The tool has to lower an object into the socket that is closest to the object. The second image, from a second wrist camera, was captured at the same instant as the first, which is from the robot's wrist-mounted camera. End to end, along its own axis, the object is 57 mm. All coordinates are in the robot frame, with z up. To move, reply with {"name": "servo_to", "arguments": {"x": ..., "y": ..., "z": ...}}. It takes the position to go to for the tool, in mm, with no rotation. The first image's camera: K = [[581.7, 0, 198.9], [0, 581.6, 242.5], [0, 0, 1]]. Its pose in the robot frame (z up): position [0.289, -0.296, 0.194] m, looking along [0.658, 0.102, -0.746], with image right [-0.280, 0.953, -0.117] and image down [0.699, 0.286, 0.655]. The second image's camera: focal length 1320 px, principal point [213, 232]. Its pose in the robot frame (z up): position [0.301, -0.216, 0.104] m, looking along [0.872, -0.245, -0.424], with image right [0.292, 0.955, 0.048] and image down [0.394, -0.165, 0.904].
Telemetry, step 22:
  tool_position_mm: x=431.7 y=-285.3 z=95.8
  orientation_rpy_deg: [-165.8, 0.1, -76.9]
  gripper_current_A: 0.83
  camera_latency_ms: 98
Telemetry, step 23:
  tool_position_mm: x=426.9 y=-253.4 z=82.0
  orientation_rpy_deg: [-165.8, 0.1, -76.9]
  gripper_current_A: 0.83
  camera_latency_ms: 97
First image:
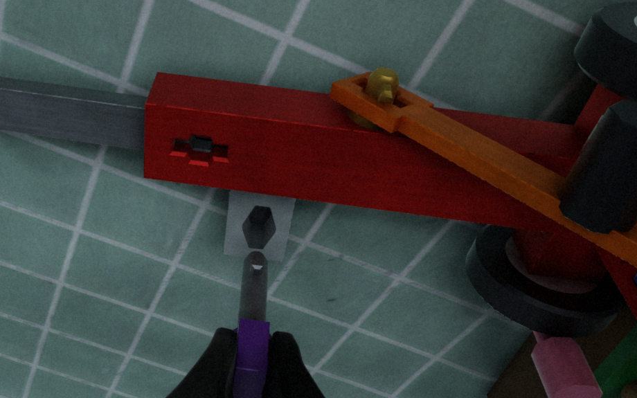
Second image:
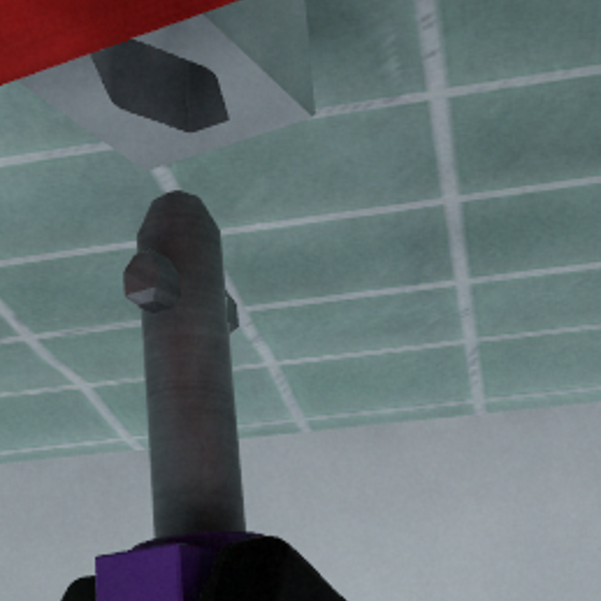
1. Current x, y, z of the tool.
x=426.9 y=-253.4 z=82.0
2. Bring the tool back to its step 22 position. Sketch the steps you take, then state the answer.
Now at x=426.9 y=-253.4 z=82.0
Move by x=4.8 y=-31.9 z=13.8
x: 426.9 + 4.8 = 431.7
y: -253.4 - 31.9 = -285.3
z: 82.0 + 13.8 = 95.8
Final answer: {"name": "servo_to", "arguments": {"x": 431.7, "y": -285.3, "z": 95.8}}
